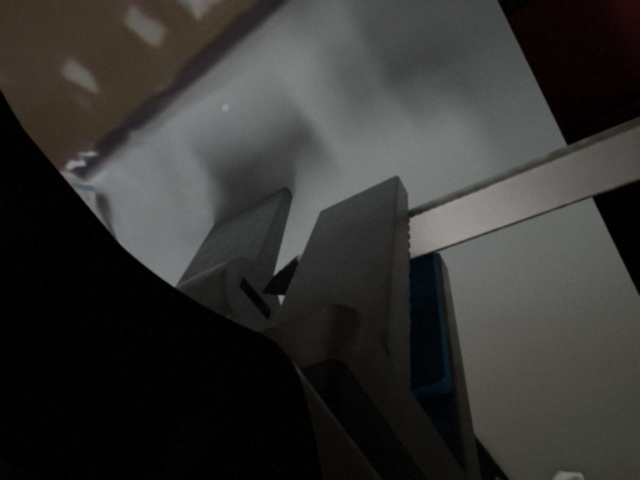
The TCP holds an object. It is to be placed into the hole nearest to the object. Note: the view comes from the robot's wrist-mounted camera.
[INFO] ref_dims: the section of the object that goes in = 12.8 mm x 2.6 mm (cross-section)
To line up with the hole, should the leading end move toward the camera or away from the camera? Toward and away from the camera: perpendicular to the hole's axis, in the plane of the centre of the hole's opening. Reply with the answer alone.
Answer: Away
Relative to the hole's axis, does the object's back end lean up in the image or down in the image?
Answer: Down
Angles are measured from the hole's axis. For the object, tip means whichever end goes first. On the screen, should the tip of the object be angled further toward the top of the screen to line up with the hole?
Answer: No
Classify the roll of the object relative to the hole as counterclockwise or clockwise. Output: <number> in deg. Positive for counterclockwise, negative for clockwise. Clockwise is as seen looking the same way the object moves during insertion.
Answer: -6
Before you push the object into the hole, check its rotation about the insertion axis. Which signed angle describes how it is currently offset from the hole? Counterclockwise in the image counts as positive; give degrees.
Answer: -6°
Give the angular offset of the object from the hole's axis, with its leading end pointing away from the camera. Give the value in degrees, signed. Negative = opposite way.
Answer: 4
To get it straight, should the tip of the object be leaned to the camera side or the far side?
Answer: Lean it 4° to the camera side.
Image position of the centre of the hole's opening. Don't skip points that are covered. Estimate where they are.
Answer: (255, 298)
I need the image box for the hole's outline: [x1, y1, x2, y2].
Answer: [239, 276, 270, 320]
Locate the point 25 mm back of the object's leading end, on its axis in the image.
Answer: (332, 265)
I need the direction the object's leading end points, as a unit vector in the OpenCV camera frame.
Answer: [-0.83, 0.35, 0.43]
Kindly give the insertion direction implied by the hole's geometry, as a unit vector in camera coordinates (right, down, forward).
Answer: [-0.84, 0.40, 0.35]
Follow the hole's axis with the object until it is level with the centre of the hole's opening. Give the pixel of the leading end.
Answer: (248, 298)
